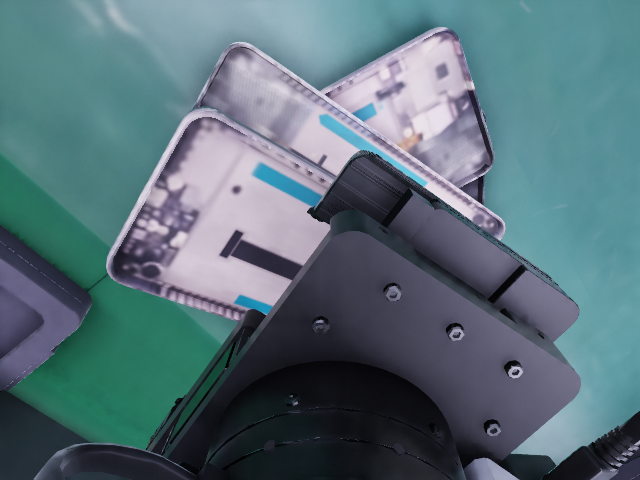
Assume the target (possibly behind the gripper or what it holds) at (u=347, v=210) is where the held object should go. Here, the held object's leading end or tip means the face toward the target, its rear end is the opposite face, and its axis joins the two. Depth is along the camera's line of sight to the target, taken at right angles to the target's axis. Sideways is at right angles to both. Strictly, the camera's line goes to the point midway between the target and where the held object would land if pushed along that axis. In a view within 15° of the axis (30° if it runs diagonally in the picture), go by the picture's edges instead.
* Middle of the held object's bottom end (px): [325, 266]
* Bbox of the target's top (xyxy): [146, 31, 513, 333]
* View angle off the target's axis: 24°
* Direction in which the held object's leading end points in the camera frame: [-0.26, -0.54, 0.80]
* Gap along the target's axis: 2.17 cm
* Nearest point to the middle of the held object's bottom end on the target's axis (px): [358, 227]
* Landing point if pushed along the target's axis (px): [317, 246]

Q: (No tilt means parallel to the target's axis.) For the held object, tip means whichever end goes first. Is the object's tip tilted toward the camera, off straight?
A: Yes.

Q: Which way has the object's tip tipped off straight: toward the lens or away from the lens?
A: Toward the lens, by 11°.

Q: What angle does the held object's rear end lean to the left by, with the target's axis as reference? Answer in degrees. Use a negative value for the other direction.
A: -1

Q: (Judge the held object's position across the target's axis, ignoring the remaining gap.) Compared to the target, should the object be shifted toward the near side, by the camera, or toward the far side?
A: Toward the near side, 9.9 mm.

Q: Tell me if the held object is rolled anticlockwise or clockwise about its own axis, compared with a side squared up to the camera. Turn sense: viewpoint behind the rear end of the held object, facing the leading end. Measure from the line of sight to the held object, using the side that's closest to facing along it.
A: Anticlockwise
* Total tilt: 11°
